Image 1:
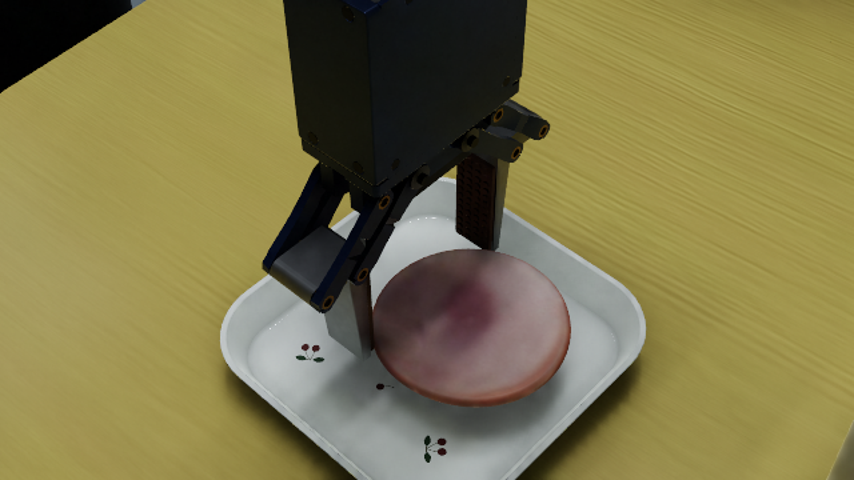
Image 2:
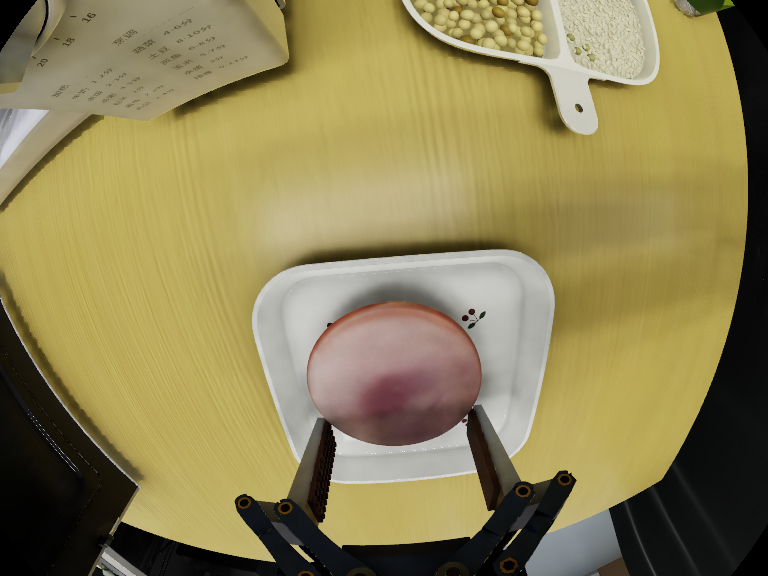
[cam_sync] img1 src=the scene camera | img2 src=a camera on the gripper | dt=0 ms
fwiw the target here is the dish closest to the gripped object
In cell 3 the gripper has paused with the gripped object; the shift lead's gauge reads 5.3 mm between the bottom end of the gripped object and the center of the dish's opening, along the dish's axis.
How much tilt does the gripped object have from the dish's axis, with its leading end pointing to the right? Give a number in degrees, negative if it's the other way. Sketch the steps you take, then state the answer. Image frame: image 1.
Leading end at (470, 326)
10 mm back along its center line: (471, 312)
If it were straight, that would be at (470, 312)
The difference has a component of 0.2 px to the right
At about 2.35 px/mm, that's 0.2 / 2.35 = 0.1 mm
Its tail end leans asin(0.1 / 10) = 1° that way, so its leading end points to the left
Answer: -1
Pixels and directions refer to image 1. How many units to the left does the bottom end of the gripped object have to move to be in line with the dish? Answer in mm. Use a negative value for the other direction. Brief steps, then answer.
Leading end at (470, 326), dish at (433, 326)
Gap along the axis ≈ 5.3 mm
Pushed straight in, it lands at (470, 334)
Its miss has a component of 37.3 px to the right
Scale that way ≈ 2.29 px/mm
Offset = 37.3 / 2.29 = 16.3 mm
Answer: 16.3
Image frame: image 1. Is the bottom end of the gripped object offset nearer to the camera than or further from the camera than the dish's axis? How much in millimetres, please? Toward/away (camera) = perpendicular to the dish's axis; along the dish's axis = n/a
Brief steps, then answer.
Image 1: leading end at (470, 326), dish at (433, 326)
Image 2: leading end at (395, 382), dish at (411, 398)
Let g be the gap along the axis, d the offset away from image 1's camera, and s the offset to the right in image 1
s ≈ 16.3 mm
In image 1 it looks -0.6 mm out along the axis: 0.61 g + 0.79 d - 0.02 s = -0.6
In image 2 it looks -6.8 mm across the axis (right is positive): -0.78 d - 0.62 s = -6.8
Solving: g = 5.0 mm, d = -4.2 mm
Answer: Nearer, 4.2 mm
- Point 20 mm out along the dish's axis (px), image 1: (432, 297)
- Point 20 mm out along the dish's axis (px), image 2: (415, 423)
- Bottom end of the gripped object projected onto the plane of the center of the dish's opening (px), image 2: (395, 376)
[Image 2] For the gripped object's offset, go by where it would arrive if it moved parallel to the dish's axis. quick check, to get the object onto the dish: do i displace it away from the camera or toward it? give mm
away from the camera, 15.3 mm
